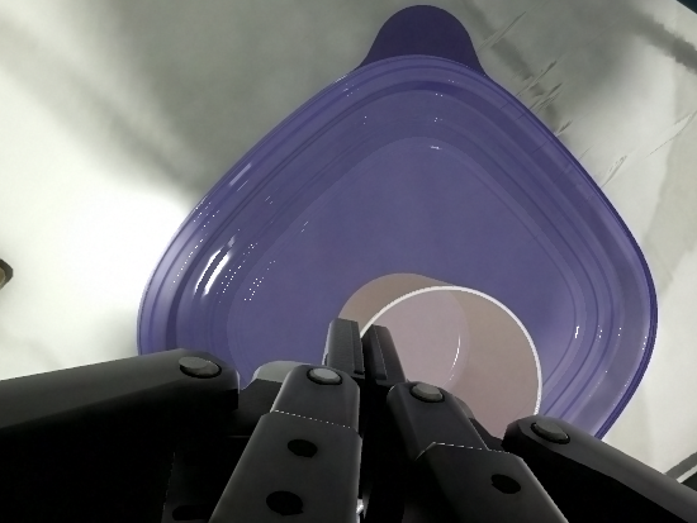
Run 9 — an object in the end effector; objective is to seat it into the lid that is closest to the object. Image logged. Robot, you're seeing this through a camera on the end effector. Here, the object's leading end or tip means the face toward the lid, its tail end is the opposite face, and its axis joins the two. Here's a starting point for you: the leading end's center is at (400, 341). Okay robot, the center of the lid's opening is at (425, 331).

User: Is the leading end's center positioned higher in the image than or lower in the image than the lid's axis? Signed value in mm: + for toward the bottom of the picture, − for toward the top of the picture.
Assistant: -1.3
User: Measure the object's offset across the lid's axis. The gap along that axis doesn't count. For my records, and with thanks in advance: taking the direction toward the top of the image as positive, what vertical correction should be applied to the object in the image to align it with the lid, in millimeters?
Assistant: -1.3 mm
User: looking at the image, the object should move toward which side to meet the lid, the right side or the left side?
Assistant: the right side
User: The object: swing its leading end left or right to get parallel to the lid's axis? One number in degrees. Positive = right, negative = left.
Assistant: -2
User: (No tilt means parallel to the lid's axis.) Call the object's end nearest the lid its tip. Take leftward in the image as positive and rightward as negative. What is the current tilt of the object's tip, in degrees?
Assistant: -2°
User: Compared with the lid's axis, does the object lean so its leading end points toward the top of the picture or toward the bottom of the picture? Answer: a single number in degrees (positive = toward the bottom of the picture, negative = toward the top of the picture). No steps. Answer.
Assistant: +2
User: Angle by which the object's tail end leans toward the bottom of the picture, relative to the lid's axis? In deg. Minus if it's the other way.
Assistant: -2
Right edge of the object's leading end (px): (464, 338)
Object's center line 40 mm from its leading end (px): (435, 379)
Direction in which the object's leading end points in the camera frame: [-0.16, -0.01, 0.99]
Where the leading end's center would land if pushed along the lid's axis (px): (389, 329)
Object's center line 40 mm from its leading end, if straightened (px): (440, 385)
